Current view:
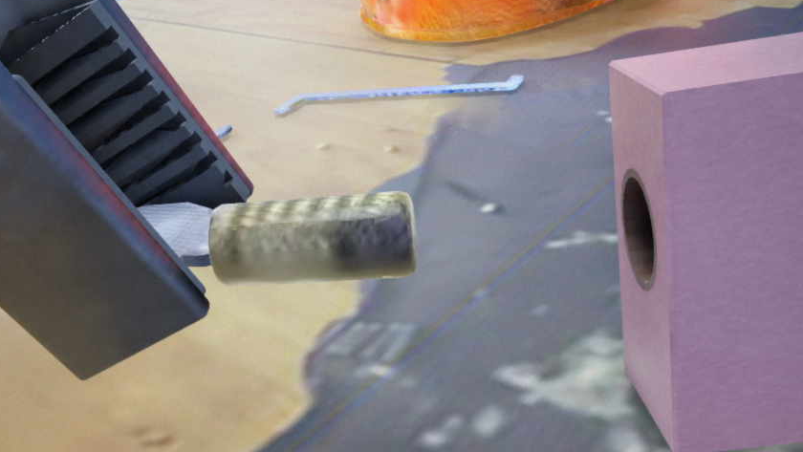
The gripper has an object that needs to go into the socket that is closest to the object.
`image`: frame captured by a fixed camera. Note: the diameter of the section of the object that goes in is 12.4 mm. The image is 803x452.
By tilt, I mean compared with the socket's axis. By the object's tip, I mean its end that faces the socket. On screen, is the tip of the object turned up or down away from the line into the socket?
down
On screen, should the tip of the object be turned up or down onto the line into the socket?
up
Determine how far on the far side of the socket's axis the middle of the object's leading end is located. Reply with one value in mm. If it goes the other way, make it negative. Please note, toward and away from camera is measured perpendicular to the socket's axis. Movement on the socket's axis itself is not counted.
-10.3
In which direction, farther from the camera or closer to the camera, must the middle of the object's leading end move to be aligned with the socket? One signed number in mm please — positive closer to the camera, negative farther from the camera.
-10.3
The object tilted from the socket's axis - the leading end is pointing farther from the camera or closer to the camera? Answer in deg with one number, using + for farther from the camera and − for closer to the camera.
-5
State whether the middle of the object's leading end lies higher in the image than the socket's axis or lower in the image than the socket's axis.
higher
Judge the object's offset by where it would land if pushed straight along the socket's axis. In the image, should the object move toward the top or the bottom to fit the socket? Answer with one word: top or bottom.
bottom
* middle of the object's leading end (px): x=414, y=233
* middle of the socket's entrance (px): x=637, y=229
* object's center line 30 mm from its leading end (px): x=213, y=246
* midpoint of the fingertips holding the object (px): x=172, y=273
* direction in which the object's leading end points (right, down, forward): [0.98, -0.06, -0.18]
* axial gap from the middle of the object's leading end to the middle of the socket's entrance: 33.6 mm
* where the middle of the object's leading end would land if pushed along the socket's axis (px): x=652, y=200
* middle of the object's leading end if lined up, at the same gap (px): x=417, y=259
